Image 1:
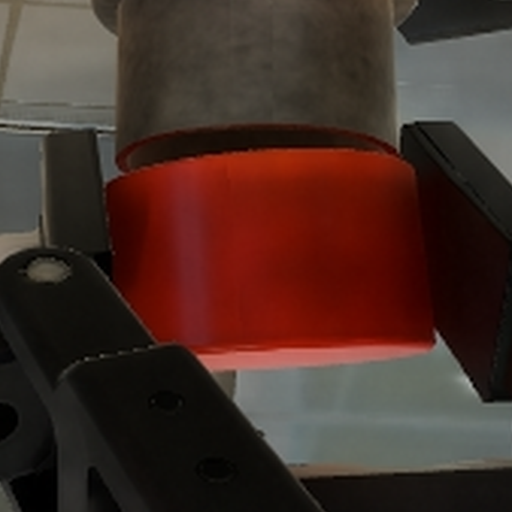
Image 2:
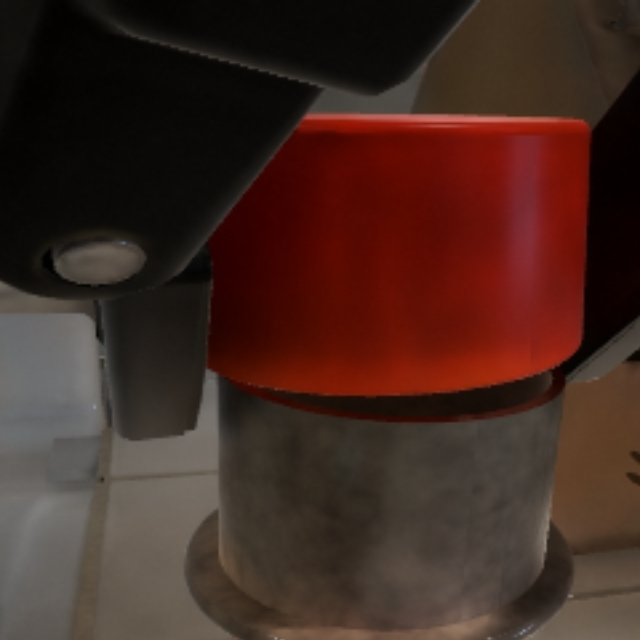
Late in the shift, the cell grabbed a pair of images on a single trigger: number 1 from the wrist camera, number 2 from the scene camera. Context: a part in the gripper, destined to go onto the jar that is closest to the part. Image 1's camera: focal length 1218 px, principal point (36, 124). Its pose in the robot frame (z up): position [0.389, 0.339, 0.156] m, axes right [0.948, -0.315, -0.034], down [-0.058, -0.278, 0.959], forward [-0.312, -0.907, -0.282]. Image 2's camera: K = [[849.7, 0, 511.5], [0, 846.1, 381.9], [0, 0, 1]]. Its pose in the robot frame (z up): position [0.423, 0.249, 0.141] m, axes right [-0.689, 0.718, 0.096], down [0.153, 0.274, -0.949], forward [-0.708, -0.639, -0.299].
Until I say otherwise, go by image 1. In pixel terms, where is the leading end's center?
(251, 184)
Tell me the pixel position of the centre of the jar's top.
(254, 163)
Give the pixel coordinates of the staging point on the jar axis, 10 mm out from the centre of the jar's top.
(256, 236)
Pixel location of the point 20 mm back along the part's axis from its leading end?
(265, 333)
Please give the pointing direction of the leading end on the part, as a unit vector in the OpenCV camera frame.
[-0.04, -0.97, 0.26]
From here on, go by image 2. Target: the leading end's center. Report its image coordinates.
(391, 335)
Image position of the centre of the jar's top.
(396, 362)
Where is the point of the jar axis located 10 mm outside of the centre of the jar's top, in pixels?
(402, 273)
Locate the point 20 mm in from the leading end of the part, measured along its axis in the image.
(386, 151)
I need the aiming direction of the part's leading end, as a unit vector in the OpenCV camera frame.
[-0.01, 0.95, 0.31]
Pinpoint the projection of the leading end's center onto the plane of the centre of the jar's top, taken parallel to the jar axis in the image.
(390, 356)
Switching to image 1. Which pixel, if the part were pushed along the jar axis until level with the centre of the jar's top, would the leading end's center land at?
(251, 167)
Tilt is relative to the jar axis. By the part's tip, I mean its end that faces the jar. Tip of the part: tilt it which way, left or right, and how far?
4° to the right
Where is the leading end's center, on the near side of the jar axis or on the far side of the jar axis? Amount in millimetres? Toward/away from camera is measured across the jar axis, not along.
Far side, 2.3 mm
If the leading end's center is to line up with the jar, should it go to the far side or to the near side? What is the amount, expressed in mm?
Near side, 2.3 mm
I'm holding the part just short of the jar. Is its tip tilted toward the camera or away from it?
Toward the camera.
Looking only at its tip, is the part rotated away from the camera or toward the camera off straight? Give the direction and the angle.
Toward the camera, 2°
